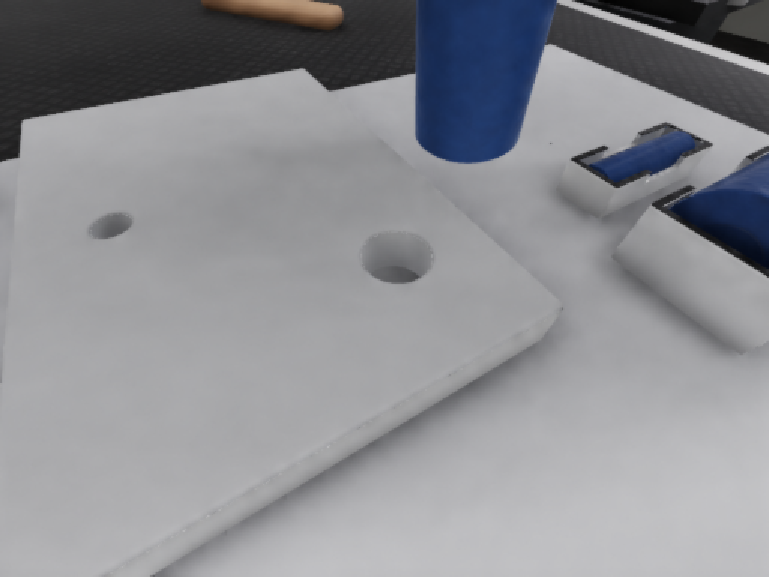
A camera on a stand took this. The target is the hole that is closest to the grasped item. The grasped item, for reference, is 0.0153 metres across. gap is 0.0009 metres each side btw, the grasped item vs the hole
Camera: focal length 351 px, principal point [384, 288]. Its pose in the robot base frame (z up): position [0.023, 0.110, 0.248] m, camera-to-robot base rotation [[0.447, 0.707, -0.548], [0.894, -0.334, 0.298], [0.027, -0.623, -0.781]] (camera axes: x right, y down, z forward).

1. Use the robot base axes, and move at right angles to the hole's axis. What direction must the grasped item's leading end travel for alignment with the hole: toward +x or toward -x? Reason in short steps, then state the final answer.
Move to the right ≈ -9.5 mm, along [0.58, 0.81, 0.00]
Move away from the viewer ≈ 6.8 mm, along [-0.81, 0.58, 0.00]
x: -9.5 × 0.58 + 6.8 × -0.81 = -11.0 mm
Final answer: -x

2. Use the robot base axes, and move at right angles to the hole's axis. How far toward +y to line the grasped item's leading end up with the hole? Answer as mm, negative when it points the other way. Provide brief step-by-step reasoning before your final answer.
Move to the right ≈ -9.5 mm, along [0.58, 0.81, 0.00]
Move away from the viewer ≈ 6.8 mm, along [-0.81, 0.58, 0.00]
y: -9.5 × 0.81 + 6.8 × 0.58 = -3.8 mm
Final answer: -3.8

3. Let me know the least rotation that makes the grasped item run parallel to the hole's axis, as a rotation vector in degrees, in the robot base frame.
[-7, -2, 0]

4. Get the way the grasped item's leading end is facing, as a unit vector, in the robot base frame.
[-0.03, 0.12, -0.99]

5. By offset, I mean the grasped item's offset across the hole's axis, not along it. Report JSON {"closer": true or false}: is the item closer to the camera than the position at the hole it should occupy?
{"closer": true}

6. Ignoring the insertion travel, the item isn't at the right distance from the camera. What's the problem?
It's too close to the camera.

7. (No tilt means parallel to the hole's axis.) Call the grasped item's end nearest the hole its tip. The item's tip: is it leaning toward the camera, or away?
away

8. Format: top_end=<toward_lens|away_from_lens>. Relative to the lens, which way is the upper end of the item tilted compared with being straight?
top_end=toward_lens

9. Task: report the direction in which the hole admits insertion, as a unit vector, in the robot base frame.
[0.00, 0.00, -1.00]
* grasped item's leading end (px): [465, 133]
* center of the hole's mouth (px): [396, 254]
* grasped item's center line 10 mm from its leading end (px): [475, 61]
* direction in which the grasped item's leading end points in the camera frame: [0.06, 0.56, 0.83]
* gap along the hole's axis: 34.9 mm
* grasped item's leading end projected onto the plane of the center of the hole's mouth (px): [434, 281]
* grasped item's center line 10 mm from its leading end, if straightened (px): [481, 58]
